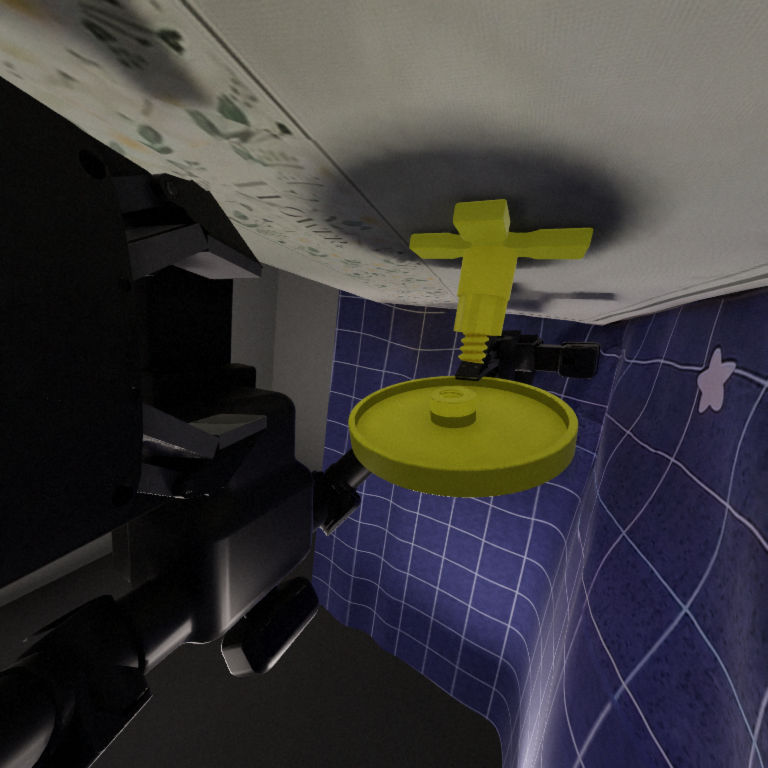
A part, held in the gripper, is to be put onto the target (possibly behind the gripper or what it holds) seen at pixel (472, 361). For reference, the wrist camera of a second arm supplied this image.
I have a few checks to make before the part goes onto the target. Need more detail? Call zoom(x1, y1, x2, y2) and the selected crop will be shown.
zoom(390, 330, 500, 440)
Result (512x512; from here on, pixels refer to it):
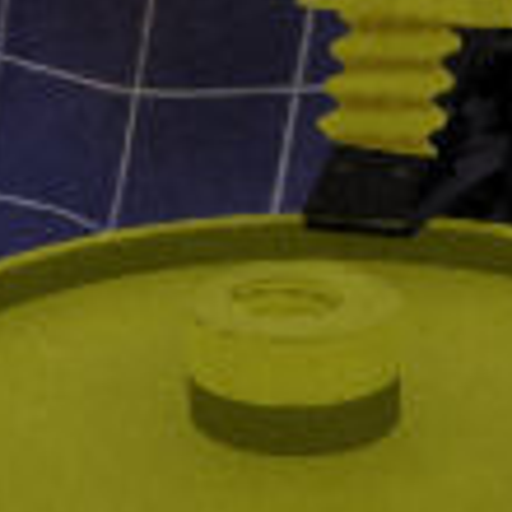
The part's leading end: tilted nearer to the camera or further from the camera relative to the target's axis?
Nearer
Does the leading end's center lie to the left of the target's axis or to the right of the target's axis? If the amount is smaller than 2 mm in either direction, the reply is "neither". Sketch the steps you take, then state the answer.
Leading end at [290, 297], target at [382, 146]
Gap along the axis ≈ 32.2 mm
Pushed straight on, it lands at [318, 134]
Its miss has a component of 64.9 px to the left
Scale that way ≈ 5.52 px/mm
Offset = 64.9 / 5.52 = 11.8 mm
Final answer: Left
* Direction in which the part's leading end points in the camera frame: [-0.10, -0.95, -0.31]
